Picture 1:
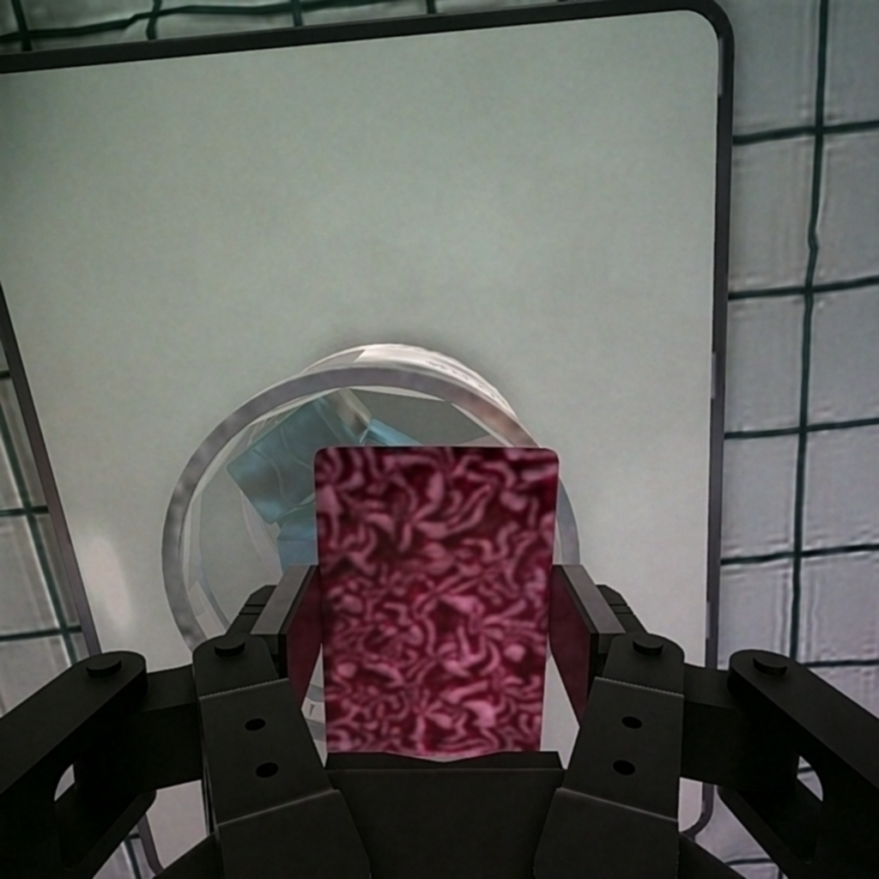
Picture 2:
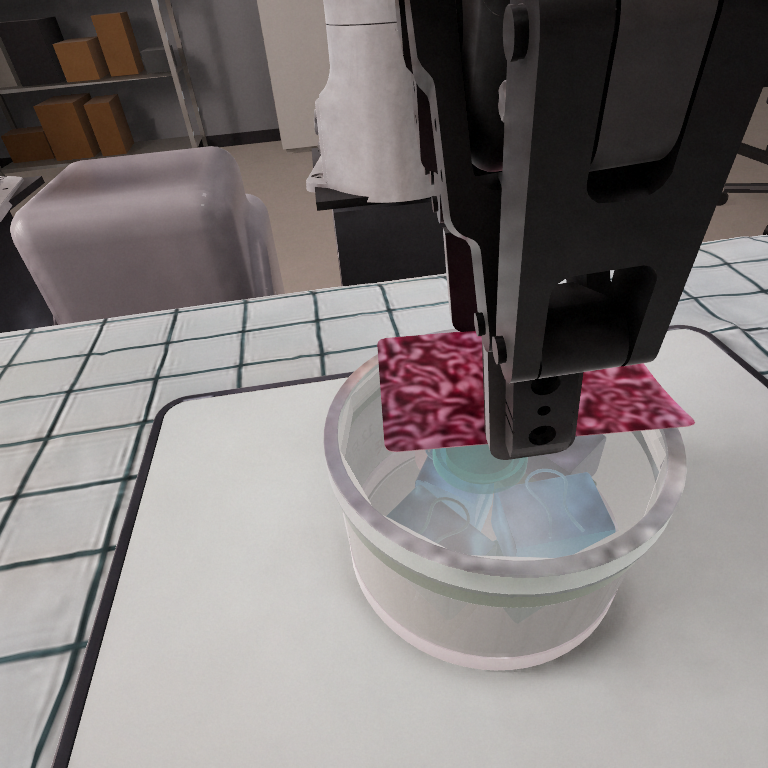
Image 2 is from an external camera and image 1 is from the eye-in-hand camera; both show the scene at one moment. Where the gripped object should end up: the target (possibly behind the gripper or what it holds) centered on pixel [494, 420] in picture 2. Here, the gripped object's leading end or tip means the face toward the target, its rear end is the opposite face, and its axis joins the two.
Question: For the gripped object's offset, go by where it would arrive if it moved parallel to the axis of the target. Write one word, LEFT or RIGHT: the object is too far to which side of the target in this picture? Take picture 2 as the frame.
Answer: RIGHT
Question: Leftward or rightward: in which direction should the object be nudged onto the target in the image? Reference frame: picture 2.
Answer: Leftward
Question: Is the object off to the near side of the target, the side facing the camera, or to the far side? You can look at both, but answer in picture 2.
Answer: far
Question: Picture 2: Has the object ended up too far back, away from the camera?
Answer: Yes
